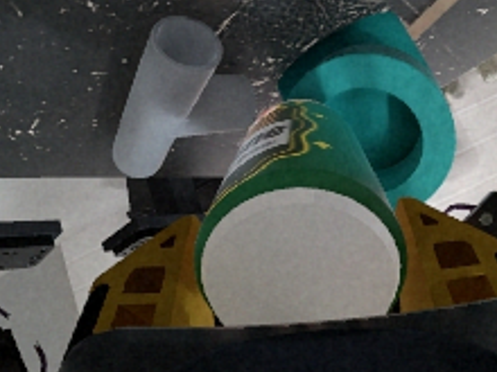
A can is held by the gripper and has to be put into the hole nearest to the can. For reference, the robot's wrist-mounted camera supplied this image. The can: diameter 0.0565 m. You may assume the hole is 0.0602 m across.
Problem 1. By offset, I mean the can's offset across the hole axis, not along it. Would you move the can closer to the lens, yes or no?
Yes
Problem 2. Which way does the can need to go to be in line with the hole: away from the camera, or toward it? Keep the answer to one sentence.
It needs to go toward the camera.
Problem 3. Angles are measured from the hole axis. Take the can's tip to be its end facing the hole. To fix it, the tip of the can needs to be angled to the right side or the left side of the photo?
It needs to be angled to the right side.
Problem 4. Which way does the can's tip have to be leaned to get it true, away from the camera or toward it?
Toward
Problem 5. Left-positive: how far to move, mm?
-30.2 mm
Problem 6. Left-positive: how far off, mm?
30.2 mm
